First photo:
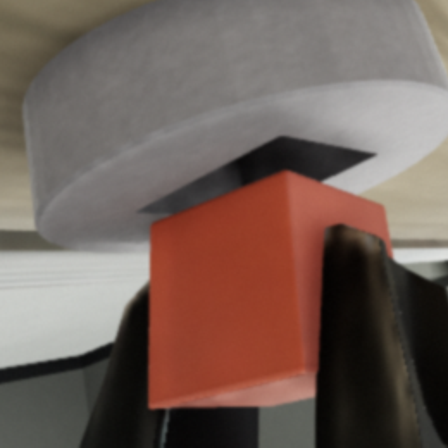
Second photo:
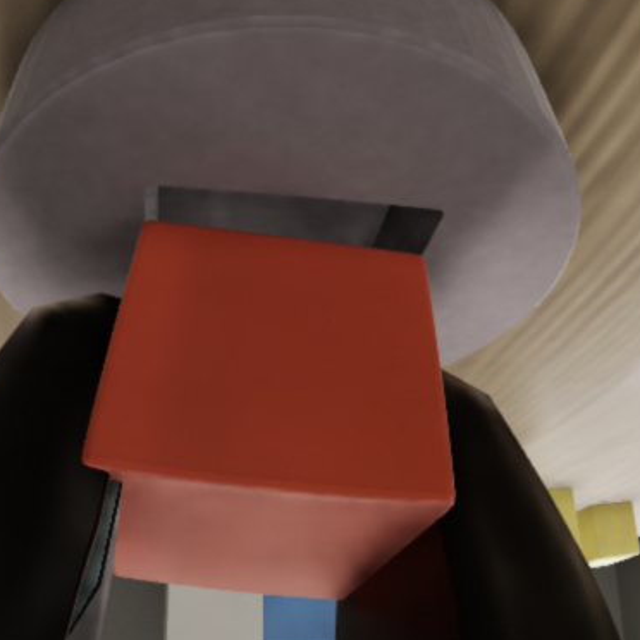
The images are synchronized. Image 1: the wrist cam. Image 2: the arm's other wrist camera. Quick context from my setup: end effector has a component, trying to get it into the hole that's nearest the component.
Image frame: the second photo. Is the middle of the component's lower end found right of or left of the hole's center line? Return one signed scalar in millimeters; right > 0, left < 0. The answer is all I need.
-1.1
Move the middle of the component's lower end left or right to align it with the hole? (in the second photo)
right
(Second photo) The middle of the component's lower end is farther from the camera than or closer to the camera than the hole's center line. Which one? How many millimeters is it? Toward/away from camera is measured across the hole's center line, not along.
1.3 mm farther
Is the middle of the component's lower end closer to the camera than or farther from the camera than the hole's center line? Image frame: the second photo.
farther
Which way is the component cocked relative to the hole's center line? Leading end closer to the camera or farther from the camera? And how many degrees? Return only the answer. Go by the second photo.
10° farther
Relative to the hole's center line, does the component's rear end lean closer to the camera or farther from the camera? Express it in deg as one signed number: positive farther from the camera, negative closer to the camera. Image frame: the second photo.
-10
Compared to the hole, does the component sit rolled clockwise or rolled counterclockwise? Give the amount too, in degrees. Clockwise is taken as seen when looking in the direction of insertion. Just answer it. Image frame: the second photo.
1° counterclockwise
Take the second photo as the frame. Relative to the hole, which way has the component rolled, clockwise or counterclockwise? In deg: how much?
1° counterclockwise
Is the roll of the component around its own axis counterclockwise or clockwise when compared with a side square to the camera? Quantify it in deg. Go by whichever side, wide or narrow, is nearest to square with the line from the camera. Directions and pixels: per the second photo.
4° clockwise
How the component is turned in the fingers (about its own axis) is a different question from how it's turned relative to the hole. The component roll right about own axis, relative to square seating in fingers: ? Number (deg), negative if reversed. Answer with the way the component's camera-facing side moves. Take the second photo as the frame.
-6
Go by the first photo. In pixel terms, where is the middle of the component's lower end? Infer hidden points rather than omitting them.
(271, 212)
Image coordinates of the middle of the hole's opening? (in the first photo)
(263, 181)
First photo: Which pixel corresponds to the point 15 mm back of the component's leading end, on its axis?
(279, 303)
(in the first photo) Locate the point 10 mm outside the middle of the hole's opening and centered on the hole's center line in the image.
(277, 238)
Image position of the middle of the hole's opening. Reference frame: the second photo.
(278, 280)
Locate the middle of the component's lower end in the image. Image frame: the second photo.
(269, 323)
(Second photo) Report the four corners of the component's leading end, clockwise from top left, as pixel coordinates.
(143, 216), (426, 252), (363, 402), (148, 377)
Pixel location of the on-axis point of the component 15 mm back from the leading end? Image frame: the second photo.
(261, 435)
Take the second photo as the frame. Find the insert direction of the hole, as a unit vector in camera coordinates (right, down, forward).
[0.01, -0.84, 0.54]
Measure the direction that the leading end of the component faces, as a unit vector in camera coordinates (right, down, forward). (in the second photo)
[0.07, -0.73, 0.68]
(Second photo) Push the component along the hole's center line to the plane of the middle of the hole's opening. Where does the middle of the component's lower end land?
(269, 286)
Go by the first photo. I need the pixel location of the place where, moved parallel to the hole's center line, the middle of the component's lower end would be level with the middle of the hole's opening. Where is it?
(264, 184)
